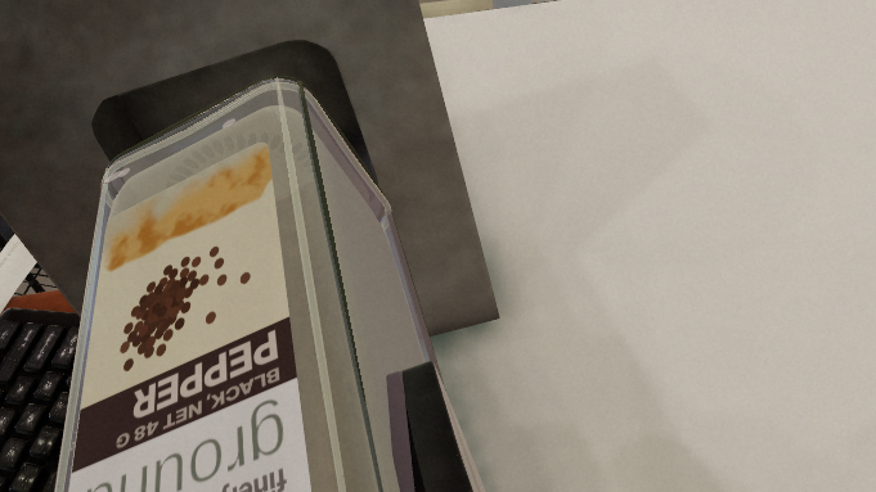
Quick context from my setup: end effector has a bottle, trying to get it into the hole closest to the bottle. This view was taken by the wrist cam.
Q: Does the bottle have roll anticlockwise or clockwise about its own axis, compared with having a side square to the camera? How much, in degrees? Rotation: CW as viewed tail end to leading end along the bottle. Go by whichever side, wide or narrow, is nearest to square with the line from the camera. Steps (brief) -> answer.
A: Across its leading end, its midline runs from (155, 233) to (347, 138)
Square to the camera, that would run from (136, 197) to (360, 177)
So it's rolled about 27° anticlockwise
So: anticlockwise, 27 degrees

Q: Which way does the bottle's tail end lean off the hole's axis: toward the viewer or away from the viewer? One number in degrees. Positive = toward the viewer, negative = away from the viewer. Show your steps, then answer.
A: If it were straight, the bottle would be seen about 46° from end-on
It's seen about 42° from end-on
Its tail end leans 46 - 42 = 4° toward the viewer, so its leading end points away from the viewer
So: +4

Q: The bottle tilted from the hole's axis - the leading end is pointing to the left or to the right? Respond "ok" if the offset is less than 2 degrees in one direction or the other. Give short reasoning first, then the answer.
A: Leading end at (248, 187)
50 mm back along its center line: (270, 446)
If it were straight, that would be at (274, 458)
The difference has a component of 2.4 px to the left
At about 7.53 px/mm, that's 2.4 / 7.53 = 0.3 mm
Its tail end leans asin(0.3 / 50) = 0° that way
So: ok

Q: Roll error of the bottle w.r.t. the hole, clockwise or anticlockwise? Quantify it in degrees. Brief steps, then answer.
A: Across its leading end, its midline runs from (155, 233) to (347, 138)
Matched to the hole, that would run from (144, 218) to (356, 155)
So it's rolled about 12° anticlockwise
So: anticlockwise, 12 degrees

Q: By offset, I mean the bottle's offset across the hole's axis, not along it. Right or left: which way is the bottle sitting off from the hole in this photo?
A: right

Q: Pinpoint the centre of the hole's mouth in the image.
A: (241, 159)

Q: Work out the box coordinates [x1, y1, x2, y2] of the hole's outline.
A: [76, 28, 386, 265]

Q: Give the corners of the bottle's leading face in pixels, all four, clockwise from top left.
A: (89, 164), (291, 56), (397, 209), (214, 294)

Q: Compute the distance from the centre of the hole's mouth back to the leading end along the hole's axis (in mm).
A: 7.6 mm

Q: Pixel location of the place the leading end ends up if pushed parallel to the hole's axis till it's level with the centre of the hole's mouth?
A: (246, 159)

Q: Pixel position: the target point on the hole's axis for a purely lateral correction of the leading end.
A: (244, 187)
